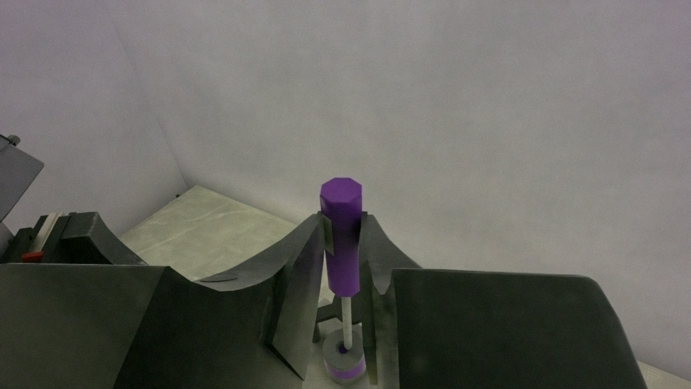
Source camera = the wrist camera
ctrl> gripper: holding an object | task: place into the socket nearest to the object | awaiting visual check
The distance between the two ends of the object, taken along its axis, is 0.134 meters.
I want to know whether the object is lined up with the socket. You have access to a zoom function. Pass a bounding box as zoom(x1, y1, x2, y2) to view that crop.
zoom(310, 289, 410, 389)
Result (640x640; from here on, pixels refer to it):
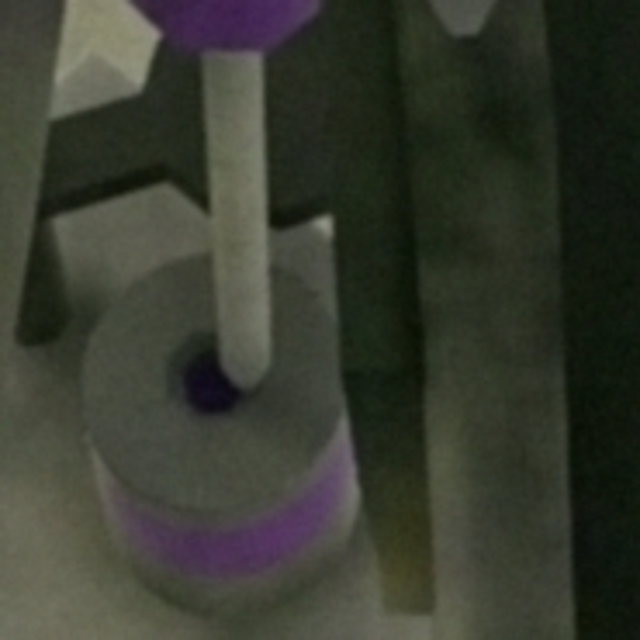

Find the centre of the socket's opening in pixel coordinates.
(213, 374)

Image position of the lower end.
(246, 377)

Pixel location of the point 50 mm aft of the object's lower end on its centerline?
(234, 104)

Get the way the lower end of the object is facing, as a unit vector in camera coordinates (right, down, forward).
[0.03, 0.77, 0.64]

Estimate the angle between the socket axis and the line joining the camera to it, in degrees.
28°

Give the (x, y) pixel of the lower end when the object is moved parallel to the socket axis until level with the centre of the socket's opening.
(247, 389)

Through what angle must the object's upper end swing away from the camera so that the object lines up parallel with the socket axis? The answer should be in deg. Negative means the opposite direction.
3

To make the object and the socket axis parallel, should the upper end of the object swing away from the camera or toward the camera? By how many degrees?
away, 3°

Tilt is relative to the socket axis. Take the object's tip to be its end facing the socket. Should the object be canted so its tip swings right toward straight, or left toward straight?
Right

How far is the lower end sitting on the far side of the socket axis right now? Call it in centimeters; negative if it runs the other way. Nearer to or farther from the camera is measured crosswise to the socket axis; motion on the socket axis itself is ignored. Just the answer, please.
-0.22

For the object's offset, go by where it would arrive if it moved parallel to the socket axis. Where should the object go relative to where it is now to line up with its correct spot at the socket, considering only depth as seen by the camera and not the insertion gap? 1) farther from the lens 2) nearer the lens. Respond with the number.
1
